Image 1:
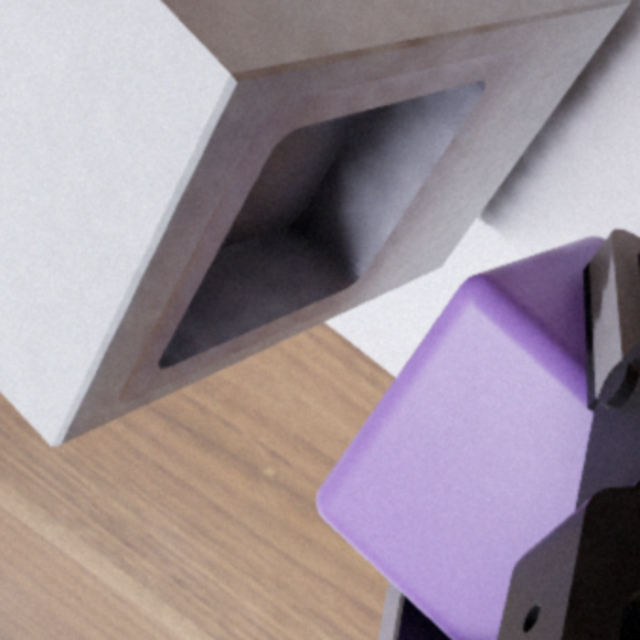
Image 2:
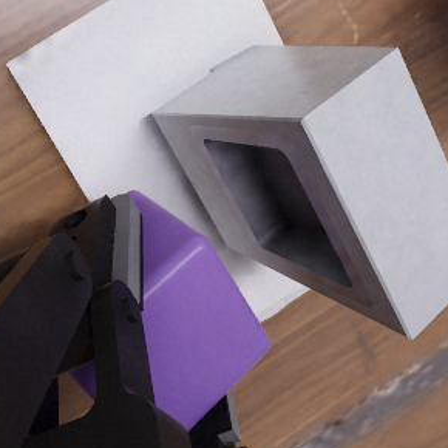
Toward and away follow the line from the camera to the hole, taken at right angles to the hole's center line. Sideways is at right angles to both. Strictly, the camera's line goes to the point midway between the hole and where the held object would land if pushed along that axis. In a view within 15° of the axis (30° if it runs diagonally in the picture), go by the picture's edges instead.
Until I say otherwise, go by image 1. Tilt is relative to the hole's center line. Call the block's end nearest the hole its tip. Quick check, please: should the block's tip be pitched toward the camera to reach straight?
Yes

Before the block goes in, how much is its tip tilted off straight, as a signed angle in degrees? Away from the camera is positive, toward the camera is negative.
+2.1°

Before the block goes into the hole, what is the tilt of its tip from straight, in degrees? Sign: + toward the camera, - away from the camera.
-2.1°

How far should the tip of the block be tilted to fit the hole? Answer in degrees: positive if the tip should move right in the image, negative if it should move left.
+3.8°
